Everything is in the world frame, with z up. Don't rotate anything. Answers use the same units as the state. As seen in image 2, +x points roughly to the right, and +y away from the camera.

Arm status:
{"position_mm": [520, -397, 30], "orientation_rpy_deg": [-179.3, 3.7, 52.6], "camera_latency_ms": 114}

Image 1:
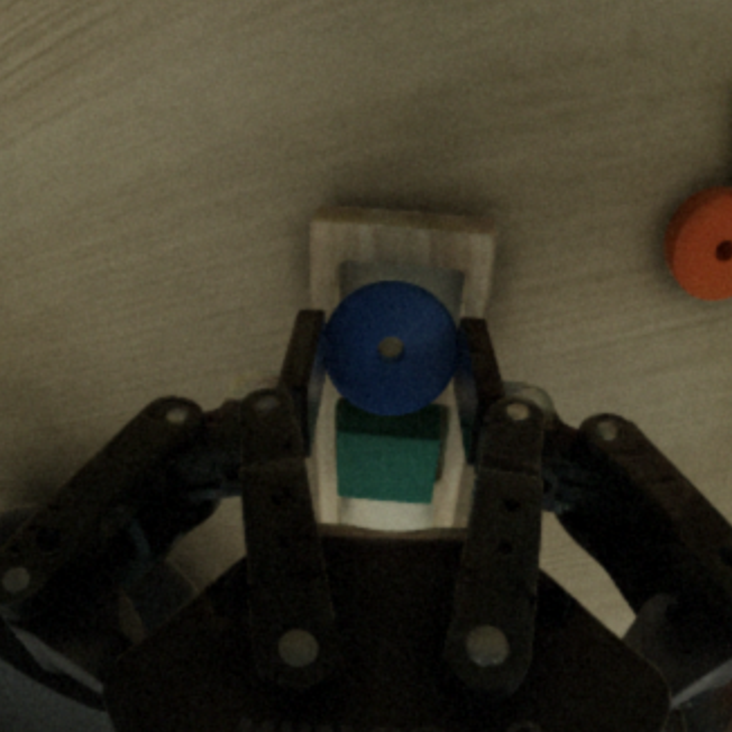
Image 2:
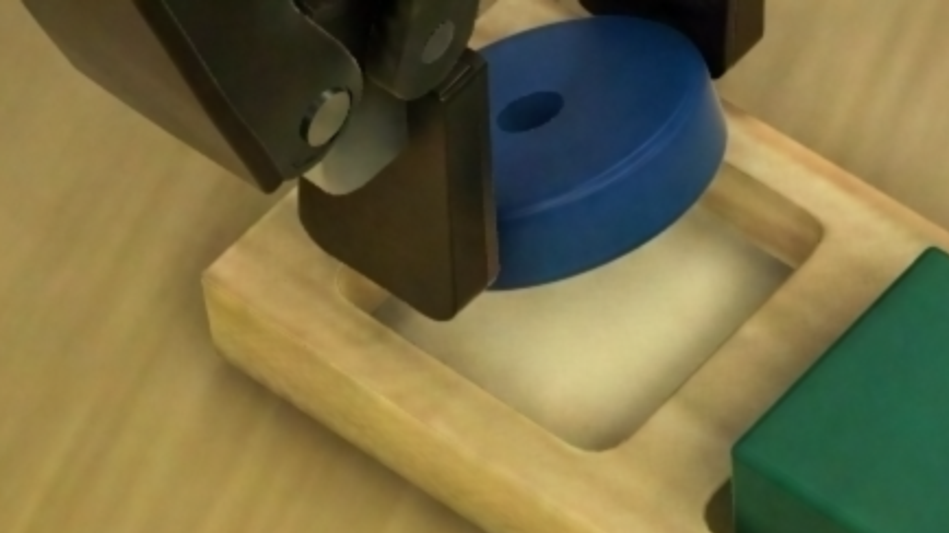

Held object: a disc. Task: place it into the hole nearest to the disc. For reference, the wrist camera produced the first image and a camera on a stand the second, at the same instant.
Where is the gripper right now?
[520, -397, 30]
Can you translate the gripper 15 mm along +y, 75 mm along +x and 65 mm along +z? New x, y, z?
[595, -382, 95]
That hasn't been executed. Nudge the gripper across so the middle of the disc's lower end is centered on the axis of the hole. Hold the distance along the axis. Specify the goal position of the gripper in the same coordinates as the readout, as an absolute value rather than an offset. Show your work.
Now at [520, -397, 30]
Move by [1, 1, 0]
x: 520 + 1 = 521
y: -397 + 1 = -396
z: 30 + 0 = 30
=> [521, -396, 30]
